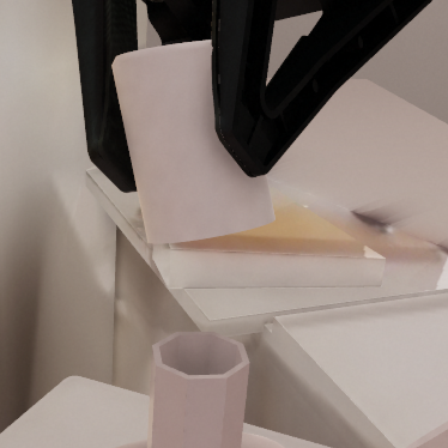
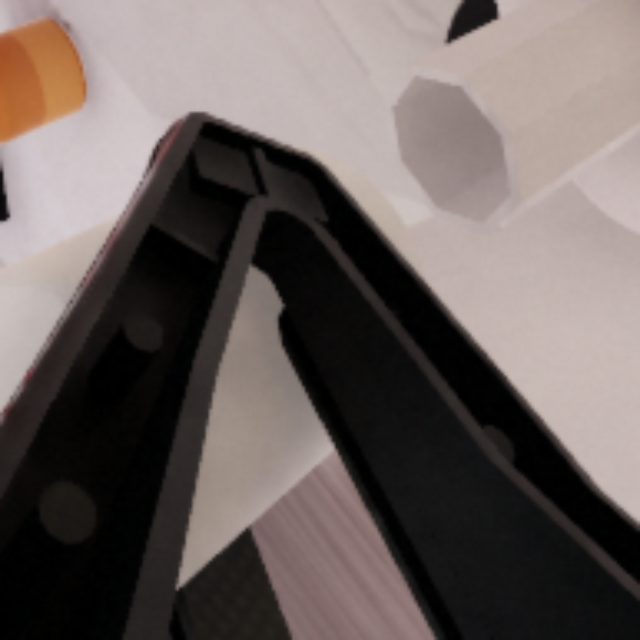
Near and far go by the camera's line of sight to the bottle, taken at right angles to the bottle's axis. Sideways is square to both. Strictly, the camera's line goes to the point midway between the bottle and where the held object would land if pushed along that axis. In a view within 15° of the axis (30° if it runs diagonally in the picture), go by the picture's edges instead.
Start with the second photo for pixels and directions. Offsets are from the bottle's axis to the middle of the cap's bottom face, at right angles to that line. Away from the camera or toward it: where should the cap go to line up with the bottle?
Away from it

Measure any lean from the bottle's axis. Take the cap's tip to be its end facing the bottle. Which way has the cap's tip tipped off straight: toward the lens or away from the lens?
Away from the lens, by 23°.

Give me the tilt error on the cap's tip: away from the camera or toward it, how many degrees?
Away from the camera, 23°

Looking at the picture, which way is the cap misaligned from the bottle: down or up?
Down

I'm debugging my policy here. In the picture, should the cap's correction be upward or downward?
Upward
